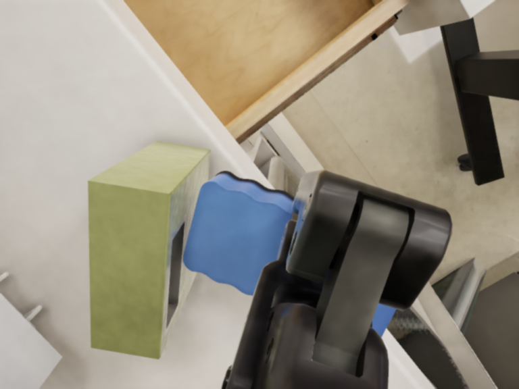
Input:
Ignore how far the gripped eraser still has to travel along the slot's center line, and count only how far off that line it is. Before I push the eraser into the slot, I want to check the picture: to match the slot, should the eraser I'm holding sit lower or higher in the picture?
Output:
lower
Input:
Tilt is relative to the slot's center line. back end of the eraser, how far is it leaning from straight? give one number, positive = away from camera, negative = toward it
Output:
-5°
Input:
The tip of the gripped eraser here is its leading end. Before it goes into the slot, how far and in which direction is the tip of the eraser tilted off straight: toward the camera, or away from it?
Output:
5° away from the camera
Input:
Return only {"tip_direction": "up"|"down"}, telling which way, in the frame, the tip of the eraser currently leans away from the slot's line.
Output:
{"tip_direction": "up"}
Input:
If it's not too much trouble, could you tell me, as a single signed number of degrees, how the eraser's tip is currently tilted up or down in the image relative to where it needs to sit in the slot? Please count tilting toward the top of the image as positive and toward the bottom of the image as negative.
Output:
+12°
